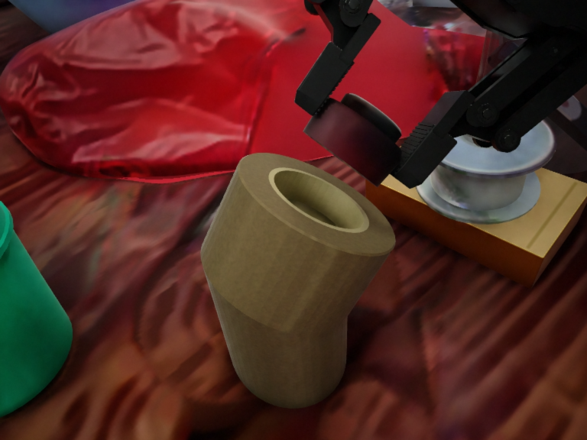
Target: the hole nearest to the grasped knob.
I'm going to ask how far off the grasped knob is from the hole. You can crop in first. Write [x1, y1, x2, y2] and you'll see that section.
[230, 70, 410, 250]
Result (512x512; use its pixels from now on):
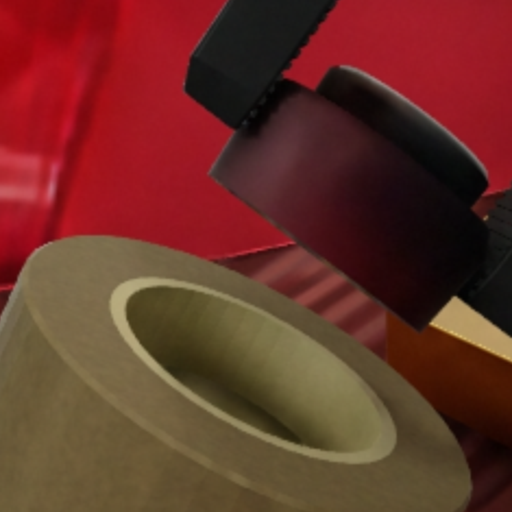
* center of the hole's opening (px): [255, 364]
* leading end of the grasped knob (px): [313, 254]
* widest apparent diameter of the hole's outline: 288 px
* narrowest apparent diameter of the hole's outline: 103 px
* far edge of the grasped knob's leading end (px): [309, 253]
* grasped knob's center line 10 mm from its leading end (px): [370, 178]
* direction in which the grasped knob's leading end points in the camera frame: [-0.59, 0.79, 0.15]
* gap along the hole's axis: 12.5 mm
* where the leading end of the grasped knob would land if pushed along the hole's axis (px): [260, 349]
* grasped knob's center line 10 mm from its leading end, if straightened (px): [359, 172]
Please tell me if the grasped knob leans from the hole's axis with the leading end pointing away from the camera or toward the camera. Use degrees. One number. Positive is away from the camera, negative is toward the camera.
-16.3
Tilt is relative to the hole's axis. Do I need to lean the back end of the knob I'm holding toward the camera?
Yes.
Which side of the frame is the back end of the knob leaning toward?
Right
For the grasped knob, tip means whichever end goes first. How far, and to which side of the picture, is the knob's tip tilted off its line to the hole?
7.9° to the left
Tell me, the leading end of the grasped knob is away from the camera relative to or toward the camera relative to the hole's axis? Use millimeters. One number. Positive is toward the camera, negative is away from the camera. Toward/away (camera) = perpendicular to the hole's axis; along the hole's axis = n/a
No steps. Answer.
-4.7
